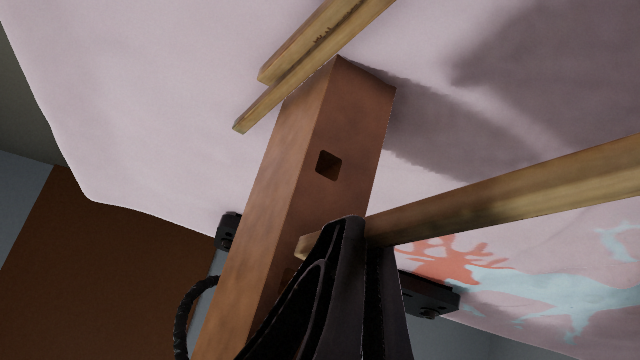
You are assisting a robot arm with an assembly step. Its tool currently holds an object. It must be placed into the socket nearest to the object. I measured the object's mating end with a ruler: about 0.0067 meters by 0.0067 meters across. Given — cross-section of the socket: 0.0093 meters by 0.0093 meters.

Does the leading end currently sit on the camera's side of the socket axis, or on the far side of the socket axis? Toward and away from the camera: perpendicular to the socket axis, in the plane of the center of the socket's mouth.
Far side

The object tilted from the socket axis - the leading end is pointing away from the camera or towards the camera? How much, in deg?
0°

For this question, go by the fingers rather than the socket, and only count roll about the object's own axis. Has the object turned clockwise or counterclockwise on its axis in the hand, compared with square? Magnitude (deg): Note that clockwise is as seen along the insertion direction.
Clockwise, 2°

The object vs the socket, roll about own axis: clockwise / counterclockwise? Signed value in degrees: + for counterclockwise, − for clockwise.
-3

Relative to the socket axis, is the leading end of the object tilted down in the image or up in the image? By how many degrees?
Up, 1°

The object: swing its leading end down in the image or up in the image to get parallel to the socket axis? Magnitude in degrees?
Down, 1°

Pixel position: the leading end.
(304, 250)

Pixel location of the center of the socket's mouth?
(293, 285)

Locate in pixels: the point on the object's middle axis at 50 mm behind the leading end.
(412, 222)

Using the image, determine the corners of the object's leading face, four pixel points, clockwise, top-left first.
(299, 235), (316, 244), (310, 264), (292, 255)

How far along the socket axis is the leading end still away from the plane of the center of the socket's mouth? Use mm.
8.3 mm

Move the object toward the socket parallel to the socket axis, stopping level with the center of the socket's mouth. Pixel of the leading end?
(292, 253)

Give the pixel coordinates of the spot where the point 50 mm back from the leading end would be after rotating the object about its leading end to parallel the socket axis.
(412, 218)
